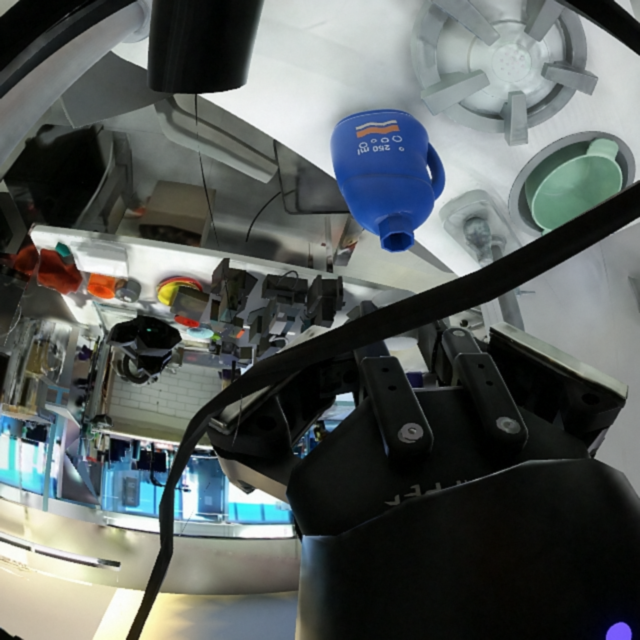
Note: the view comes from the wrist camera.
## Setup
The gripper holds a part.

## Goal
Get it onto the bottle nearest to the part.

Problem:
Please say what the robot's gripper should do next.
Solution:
Move the part 6.1 mm right and 2.9 mm towards the camera. Then guide it straight on.
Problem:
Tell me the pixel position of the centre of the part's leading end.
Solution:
[395, 300]
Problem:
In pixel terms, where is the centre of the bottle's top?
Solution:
[397, 242]
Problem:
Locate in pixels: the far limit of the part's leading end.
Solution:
[397, 311]
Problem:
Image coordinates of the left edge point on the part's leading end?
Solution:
[370, 303]
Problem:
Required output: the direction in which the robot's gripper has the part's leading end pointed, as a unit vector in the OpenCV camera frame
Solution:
[0.02, -0.91, 0.42]
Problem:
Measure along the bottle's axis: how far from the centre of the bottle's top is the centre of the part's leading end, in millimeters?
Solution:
34.3 mm
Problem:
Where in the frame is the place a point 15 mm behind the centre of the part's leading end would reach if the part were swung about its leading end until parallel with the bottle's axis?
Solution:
[398, 327]
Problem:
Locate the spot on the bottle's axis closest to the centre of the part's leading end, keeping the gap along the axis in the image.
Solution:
[407, 296]
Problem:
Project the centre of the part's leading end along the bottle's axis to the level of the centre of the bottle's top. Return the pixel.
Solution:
[387, 246]
